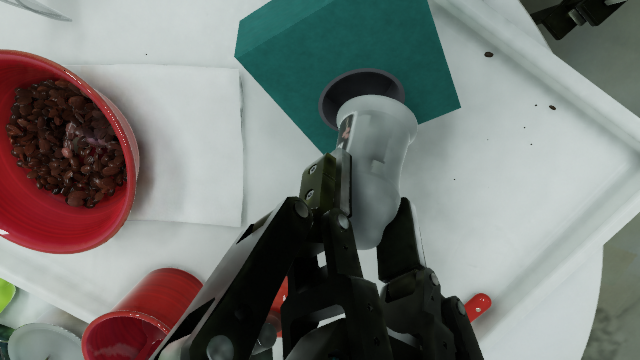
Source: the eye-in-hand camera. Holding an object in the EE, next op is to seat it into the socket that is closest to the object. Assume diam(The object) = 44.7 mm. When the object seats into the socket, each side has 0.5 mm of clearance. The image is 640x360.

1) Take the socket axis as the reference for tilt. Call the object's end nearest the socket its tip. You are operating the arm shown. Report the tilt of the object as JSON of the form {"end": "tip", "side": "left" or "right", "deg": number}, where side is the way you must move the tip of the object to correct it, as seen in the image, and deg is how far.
{"end": "tip", "side": "left", "deg": 19}

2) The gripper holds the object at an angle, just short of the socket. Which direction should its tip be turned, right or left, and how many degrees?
Left, 19 degrees

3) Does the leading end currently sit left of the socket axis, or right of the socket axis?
Right
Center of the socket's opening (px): (361, 104)
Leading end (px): (376, 123)
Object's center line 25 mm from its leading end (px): (368, 160)
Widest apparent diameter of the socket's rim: 79 px
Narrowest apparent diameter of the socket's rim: 59 px
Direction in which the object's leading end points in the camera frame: [0.26, -0.83, 0.49]
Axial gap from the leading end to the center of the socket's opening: 17 mm
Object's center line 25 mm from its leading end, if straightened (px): (383, 158)
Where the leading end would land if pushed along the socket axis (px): (372, 103)
